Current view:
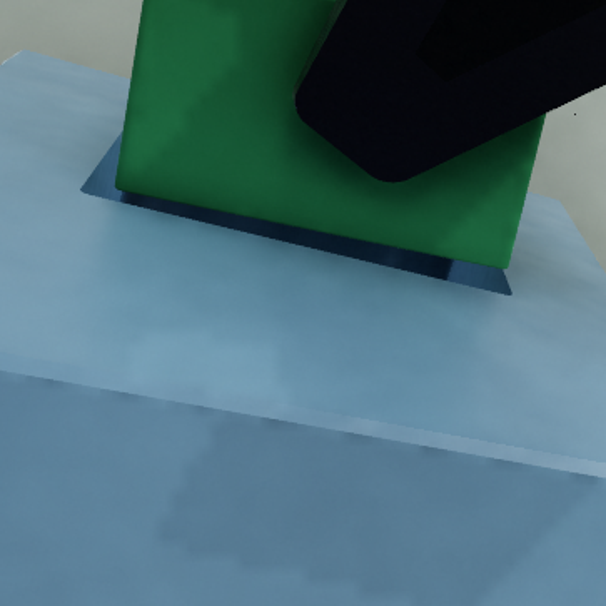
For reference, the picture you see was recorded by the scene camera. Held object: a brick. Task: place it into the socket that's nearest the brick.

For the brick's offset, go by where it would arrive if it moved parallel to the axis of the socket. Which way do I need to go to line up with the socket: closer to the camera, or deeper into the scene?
Deeper into the scene.
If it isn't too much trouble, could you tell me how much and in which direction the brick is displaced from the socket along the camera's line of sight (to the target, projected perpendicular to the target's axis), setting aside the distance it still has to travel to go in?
1.1 mm toward the camera
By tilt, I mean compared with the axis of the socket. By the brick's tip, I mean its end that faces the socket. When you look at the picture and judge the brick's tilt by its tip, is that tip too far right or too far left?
The tip is too far right.
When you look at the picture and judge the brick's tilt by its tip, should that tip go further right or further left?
The tip should go further left.
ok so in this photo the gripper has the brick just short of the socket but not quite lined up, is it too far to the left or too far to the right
too far to the right
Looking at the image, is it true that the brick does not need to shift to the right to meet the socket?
Yes
